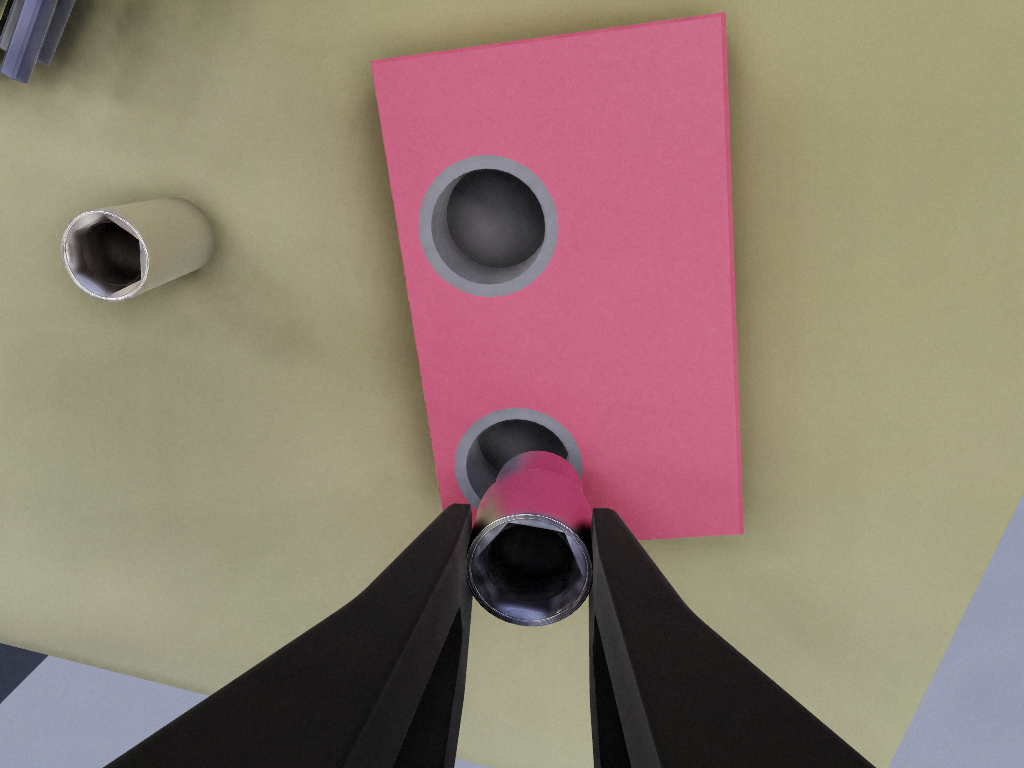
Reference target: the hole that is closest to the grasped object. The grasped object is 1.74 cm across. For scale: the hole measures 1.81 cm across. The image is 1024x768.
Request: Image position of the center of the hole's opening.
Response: [518, 468]
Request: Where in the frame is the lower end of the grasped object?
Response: [538, 490]
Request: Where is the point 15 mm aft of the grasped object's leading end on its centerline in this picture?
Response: [533, 535]
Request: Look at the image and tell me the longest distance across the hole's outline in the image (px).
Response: 105
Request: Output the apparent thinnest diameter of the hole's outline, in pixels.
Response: 95
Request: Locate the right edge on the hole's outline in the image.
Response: [570, 476]
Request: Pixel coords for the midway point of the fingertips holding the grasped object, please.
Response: [531, 540]
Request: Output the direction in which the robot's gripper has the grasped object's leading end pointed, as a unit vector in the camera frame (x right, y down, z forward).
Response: [0.09, -0.31, 0.95]
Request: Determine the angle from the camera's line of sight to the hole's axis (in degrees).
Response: 25
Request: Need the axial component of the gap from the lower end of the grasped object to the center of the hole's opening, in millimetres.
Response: 8.3
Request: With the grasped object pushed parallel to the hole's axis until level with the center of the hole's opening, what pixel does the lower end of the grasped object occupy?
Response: [541, 469]
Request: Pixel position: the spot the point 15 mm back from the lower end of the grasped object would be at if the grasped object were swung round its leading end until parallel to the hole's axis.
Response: [533, 535]
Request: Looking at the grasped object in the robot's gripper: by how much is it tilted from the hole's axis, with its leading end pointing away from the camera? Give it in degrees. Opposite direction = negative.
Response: 0
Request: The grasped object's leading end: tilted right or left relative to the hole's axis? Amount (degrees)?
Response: 0 deg
